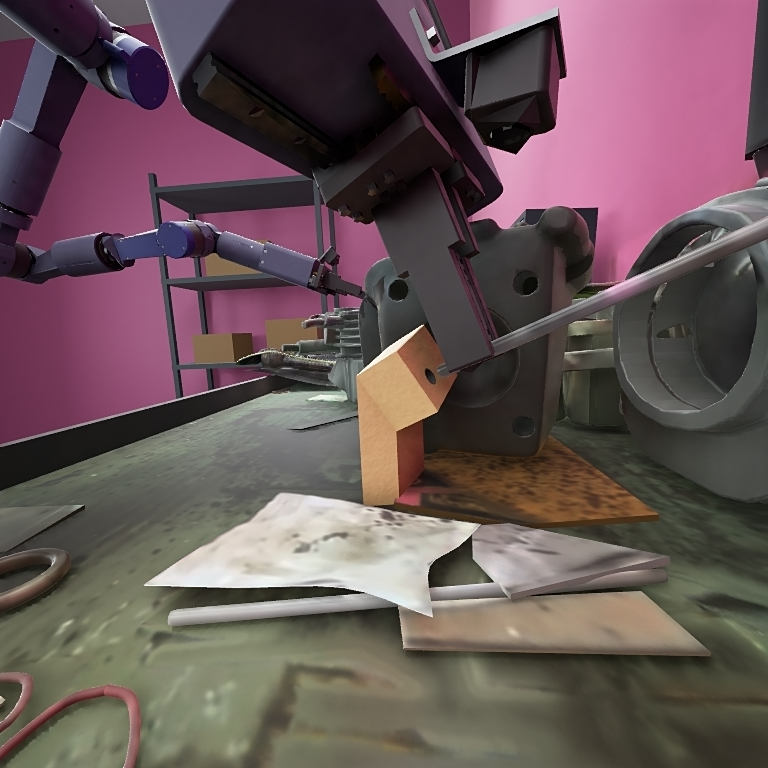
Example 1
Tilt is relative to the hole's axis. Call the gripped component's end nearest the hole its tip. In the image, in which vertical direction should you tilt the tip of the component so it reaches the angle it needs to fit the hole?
Down

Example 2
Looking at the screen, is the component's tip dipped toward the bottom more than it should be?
No

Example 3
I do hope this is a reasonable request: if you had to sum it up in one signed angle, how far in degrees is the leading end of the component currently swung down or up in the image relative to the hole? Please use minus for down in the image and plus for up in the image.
+4°
